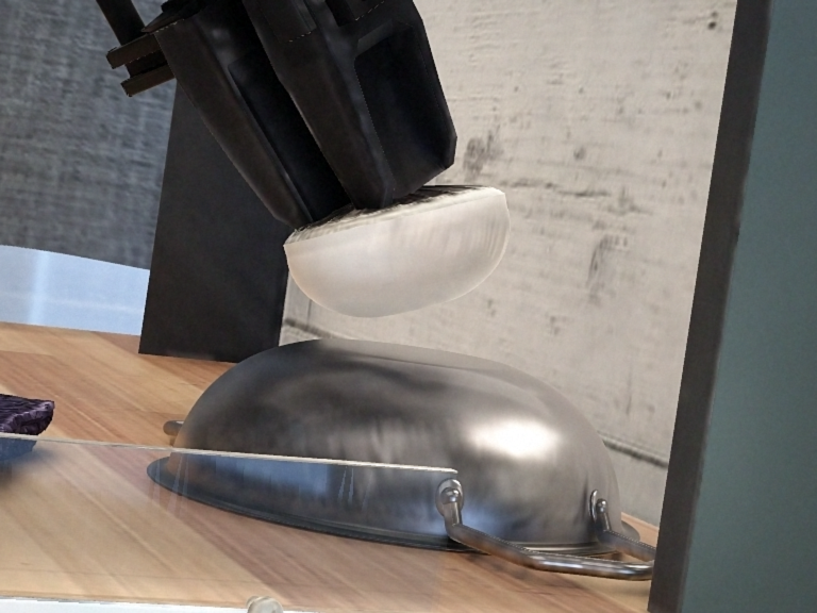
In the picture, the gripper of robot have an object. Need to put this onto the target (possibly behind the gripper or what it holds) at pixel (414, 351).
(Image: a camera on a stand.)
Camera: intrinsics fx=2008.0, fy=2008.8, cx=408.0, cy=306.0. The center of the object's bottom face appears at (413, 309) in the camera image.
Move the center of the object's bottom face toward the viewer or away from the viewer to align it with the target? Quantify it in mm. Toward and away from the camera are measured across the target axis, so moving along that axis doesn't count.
Hard to tell from this view: somewhere between 9.0 mm toward and 3.0 mm away. I'd look again from closer, or from another side.

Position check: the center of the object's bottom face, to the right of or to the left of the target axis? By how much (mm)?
Left, 1.5 mm

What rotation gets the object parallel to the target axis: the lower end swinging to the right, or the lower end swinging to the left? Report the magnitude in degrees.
Left, 20.3 deg

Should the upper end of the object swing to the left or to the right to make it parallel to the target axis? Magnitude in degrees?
Right, 20.3 deg

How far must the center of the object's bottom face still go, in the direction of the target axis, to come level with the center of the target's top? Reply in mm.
8.2 mm

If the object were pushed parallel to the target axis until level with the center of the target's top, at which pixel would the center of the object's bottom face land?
(407, 350)
